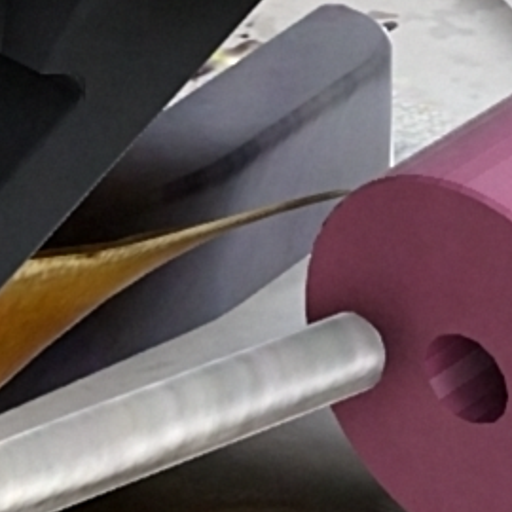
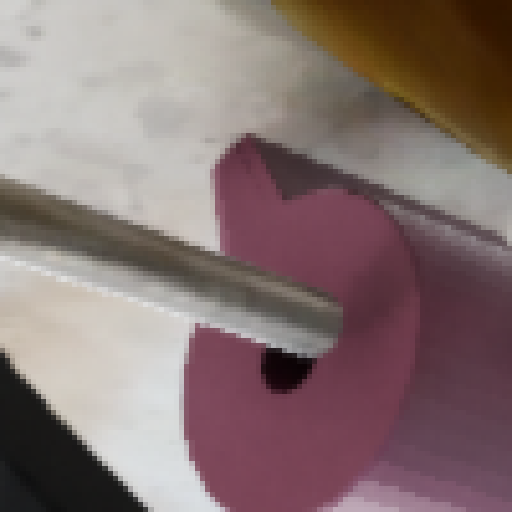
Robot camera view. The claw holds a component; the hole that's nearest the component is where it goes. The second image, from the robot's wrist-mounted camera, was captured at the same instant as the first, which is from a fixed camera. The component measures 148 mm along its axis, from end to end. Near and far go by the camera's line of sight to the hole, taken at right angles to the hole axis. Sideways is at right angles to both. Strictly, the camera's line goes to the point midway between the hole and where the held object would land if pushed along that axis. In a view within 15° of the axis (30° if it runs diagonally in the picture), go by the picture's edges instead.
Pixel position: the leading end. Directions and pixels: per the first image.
[367, 346]
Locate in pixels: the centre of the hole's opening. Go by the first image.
[466, 379]
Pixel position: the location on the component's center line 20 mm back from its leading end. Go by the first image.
[199, 408]
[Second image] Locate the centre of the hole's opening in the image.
[289, 353]
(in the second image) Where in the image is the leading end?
[323, 326]
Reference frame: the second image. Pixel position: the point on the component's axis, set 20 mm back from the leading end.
[204, 281]
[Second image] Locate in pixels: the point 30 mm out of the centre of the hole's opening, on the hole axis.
[81, 283]
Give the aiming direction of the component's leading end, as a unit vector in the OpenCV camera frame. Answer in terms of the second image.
[0.77, 0.27, 0.58]
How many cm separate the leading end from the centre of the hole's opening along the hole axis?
0.35 cm
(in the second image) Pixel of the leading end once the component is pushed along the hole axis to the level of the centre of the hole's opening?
[346, 334]
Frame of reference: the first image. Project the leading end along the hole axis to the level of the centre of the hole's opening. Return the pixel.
[391, 330]
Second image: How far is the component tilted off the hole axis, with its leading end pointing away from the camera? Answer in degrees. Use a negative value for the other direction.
11
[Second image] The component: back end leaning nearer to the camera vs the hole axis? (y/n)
Yes
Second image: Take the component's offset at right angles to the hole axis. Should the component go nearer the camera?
No
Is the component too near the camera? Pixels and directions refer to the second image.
Yes
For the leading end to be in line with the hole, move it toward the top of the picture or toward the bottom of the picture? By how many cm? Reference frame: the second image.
0.42 cm down
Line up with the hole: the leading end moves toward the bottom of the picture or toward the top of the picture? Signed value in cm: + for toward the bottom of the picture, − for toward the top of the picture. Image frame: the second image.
0.42
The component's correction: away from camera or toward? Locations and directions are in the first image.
Toward the camera.
